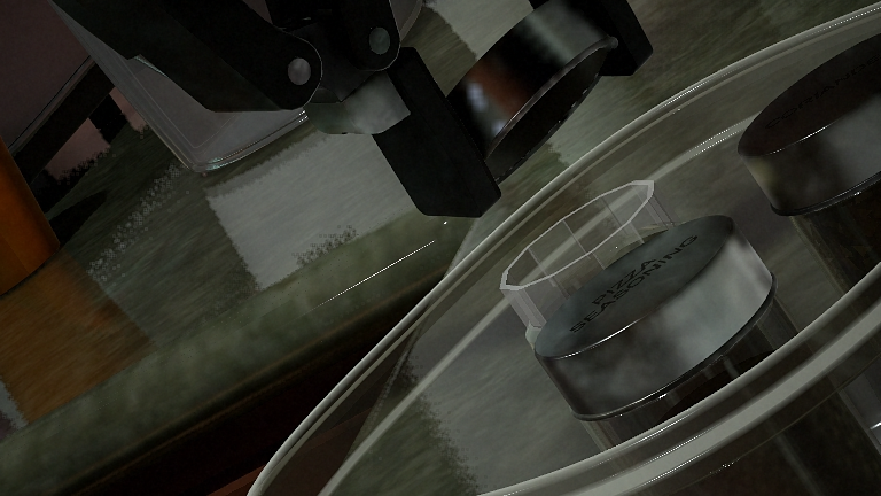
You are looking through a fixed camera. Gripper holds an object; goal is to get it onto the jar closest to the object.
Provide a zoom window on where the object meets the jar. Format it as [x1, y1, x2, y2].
[370, 0, 810, 440]
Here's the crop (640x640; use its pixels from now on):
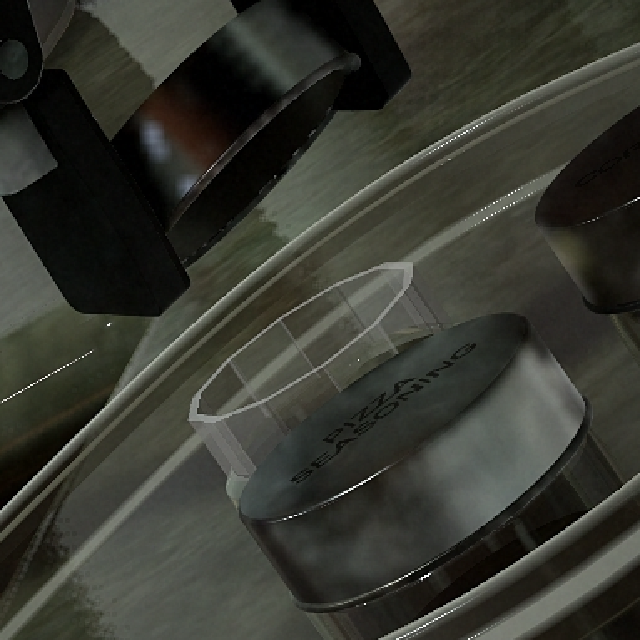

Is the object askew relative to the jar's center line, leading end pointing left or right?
right

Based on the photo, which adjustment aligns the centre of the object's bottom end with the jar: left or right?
left

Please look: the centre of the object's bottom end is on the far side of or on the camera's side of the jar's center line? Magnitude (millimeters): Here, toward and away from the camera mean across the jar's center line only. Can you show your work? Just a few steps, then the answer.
Leading end at (249, 177), jar at (300, 341)
Gap along the axis ≈ 22.5 mm
Pushed straight on, it lands at (339, 308)
Its miss has a component of 5.2 px away from the camera
Scale that way ≈ 1.72 px/mm
Offset = 5.2 / 1.72 = 3.0 mm
Answer: 3.0 mm to the far side

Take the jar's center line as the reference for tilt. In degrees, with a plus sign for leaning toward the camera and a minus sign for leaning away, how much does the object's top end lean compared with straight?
-21°

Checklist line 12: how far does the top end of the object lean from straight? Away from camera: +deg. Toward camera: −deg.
21°
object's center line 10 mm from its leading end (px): (198, 128)
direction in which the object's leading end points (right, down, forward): [0.71, 0.69, -0.16]
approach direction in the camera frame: [0.56, 0.80, 0.22]
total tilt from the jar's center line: 24°
